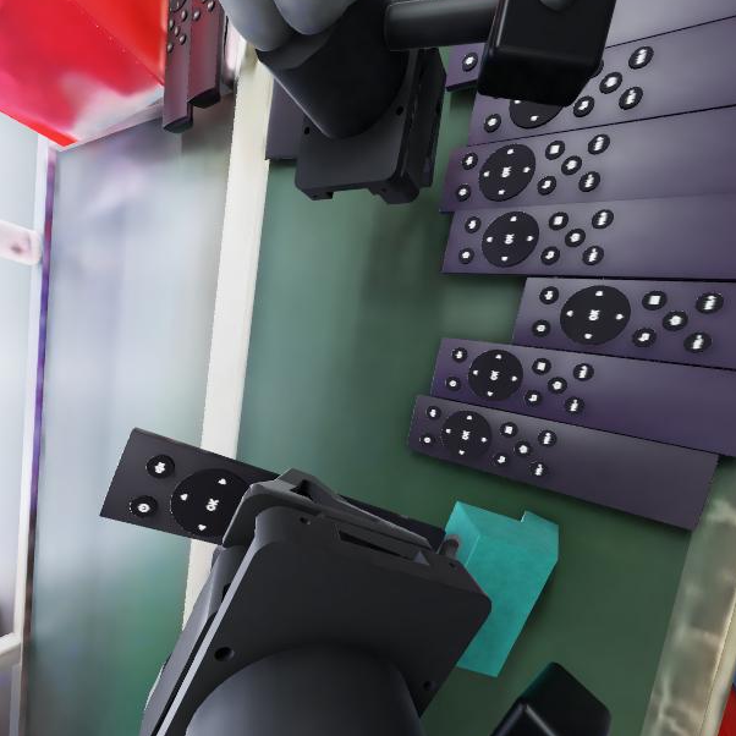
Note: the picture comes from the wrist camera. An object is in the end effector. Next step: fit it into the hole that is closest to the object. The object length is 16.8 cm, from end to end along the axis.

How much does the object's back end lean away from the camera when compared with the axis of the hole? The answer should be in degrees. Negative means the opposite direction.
-17
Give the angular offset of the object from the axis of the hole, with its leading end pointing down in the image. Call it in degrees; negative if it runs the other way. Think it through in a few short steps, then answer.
Leading end at (424, 555)
50 mm back along its center line: (352, 534)
If it were straight, that would be at (345, 531)
The difference has a component of 1.2 px down in the image
At about 1.84 px/mm, that's 1.2 / 1.84 = 0.7 mm
Its back end leans asin(0.7 / 50) = 1° that way, so its leading end points up in the image
Answer: -1
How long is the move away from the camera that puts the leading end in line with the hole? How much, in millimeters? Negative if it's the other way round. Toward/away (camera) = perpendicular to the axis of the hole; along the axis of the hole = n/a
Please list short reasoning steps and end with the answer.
Leading end at (424, 555), hole at (439, 570)
Gap along the axis ≈ 9.3 mm
Pushed straight in, it lands at (438, 559)
Its miss has a component of 3.1 px away from the camera
Scale that way ≈ 0.71 px/mm
Offset = 3.1 / 0.71 = 4.4 mm
Answer: -4.4
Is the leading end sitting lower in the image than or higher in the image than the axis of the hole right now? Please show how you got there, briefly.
Leading end at (424, 555), hole at (439, 570)
Gap along the axis ≈ 9.3 mm
Pushed straight in, it lands at (438, 559)
Its miss has a component of 10.1 px up in the image
Scale that way ≈ 1.78 px/mm
Offset = 10.1 / 1.78 = 5.7 mm
Answer: higher
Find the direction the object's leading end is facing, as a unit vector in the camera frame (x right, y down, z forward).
[0.86, 0.37, 0.35]
